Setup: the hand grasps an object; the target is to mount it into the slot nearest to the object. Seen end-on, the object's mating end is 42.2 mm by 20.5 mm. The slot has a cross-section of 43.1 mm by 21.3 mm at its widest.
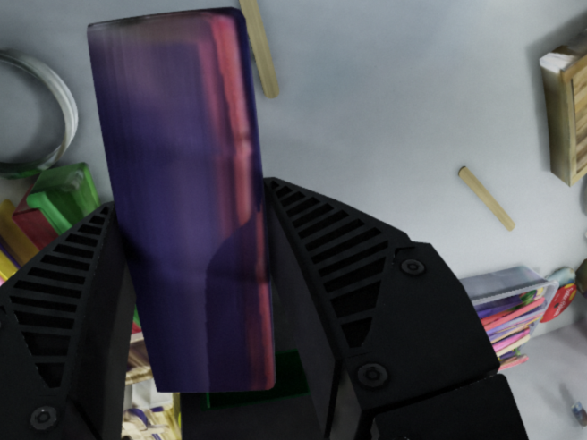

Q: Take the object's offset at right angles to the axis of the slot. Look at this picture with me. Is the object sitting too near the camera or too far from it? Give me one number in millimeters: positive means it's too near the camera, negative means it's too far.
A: +3.0 mm
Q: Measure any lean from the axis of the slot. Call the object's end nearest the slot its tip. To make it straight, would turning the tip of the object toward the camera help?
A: No
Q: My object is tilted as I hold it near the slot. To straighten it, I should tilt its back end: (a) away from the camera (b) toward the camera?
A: b
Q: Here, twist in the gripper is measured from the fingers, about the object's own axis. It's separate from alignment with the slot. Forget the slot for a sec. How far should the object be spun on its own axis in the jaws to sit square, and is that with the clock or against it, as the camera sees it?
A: 6 degrees against the clock
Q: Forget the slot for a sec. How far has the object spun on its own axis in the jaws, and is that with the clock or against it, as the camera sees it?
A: 6 degrees with the clock
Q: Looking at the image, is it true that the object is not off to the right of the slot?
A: Yes
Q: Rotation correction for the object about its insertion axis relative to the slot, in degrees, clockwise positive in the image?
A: -6
